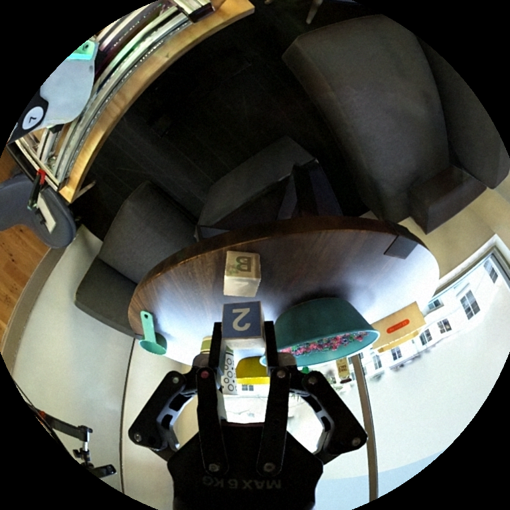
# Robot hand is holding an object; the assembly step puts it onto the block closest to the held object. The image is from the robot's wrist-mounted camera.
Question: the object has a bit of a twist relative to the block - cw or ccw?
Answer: ccw

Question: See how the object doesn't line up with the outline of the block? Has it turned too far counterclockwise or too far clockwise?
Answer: counterclockwise

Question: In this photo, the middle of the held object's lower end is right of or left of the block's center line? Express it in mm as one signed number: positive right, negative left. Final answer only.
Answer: 3.3

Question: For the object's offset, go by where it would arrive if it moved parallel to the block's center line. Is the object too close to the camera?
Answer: No.

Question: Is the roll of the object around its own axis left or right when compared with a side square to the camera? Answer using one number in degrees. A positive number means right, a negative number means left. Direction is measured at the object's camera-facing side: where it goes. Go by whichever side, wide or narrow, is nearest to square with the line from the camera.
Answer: -10

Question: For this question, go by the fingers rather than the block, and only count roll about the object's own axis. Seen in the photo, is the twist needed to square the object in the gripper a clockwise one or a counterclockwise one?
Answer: It's a clockwise twist.

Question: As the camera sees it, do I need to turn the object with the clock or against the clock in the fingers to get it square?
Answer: with

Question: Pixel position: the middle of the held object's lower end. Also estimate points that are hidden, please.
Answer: [244, 310]

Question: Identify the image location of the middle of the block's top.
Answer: [241, 287]

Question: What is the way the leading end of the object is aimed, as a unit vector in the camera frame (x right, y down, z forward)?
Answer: [-0.03, -0.72, 0.69]

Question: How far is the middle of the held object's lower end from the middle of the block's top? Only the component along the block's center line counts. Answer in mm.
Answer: 20.1 mm

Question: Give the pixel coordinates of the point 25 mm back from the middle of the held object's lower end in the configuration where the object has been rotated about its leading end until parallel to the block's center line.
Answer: [245, 339]

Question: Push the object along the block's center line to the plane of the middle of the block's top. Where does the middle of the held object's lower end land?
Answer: [244, 290]
